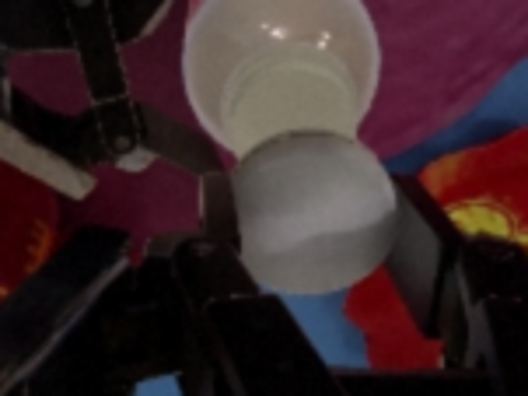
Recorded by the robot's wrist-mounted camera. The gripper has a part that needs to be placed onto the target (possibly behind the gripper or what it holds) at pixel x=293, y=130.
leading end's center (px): [304, 201]
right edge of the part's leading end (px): [388, 182]
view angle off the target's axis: 27 deg
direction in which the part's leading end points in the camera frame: [0.06, -0.47, 0.88]
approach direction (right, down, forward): [0.06, -0.47, 0.88]
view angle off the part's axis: 32 deg
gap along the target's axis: 31.8 mm
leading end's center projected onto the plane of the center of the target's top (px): [289, 141]
